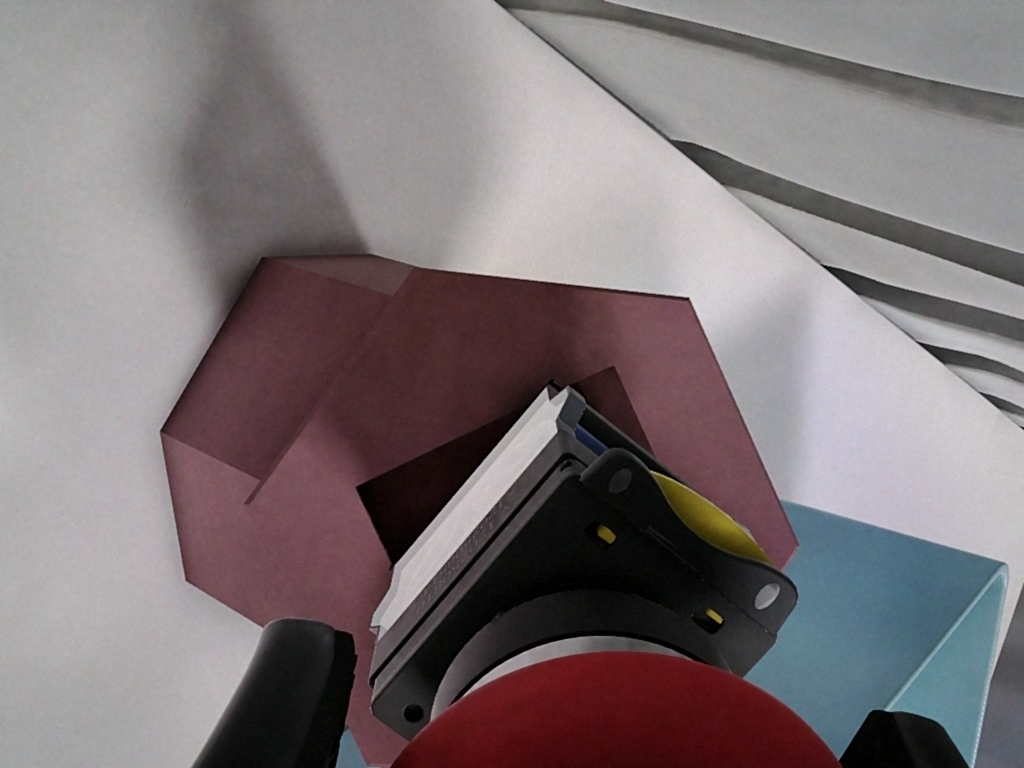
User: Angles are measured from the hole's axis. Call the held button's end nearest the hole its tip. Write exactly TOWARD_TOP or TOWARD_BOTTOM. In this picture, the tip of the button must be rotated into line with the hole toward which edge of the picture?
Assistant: TOWARD_BOTTOM

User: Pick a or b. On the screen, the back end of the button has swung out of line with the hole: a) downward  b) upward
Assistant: a

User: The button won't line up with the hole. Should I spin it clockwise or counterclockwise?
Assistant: Spin it 27° clockwise.

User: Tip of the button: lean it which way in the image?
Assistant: Left

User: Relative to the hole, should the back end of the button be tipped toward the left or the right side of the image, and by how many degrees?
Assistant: Toward the right side, 8 degrees
